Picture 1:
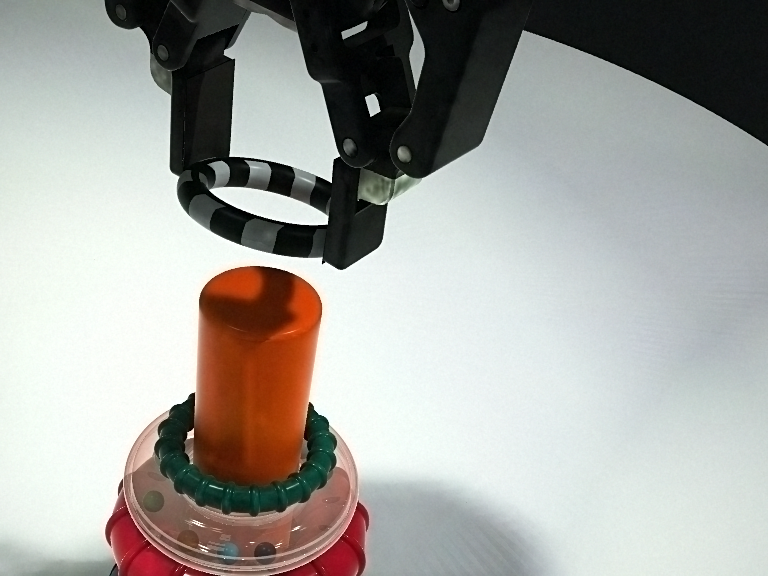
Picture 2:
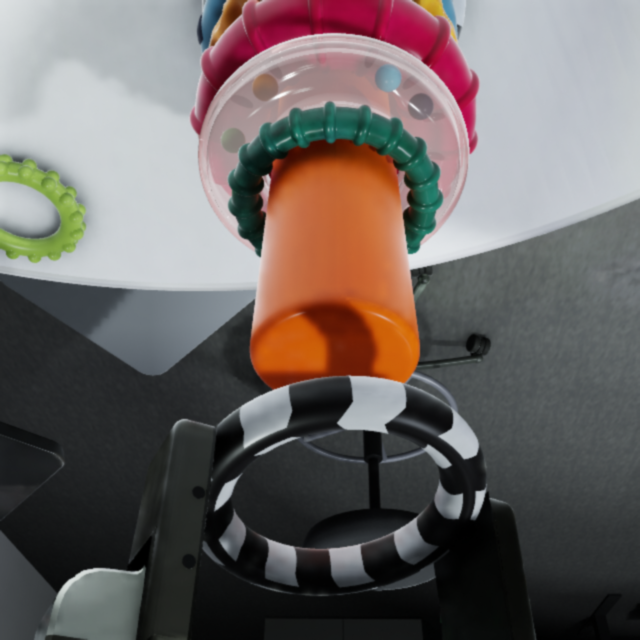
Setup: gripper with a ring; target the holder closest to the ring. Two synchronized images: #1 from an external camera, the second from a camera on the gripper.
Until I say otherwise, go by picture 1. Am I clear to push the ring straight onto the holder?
Not yet. Tilt the ring's tail end 8.5° left and 10.2° towards the camera, pivoting on its leading end. Then push it straight on.
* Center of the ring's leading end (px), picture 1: (268, 219)
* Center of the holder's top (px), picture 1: (261, 296)
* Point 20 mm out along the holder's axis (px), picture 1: (266, 245)
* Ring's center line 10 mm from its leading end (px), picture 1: (275, 191)
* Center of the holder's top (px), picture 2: (334, 364)
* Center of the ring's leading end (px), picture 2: (333, 475)
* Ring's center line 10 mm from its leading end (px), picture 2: (339, 515)
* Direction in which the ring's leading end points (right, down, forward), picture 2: [-0.09, -0.60, 0.80]
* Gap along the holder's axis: 29 mm
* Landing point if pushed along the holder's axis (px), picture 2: (333, 362)
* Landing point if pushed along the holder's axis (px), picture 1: (261, 295)

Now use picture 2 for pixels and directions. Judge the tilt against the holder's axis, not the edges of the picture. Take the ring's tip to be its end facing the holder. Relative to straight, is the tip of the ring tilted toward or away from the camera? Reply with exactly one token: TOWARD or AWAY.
AWAY
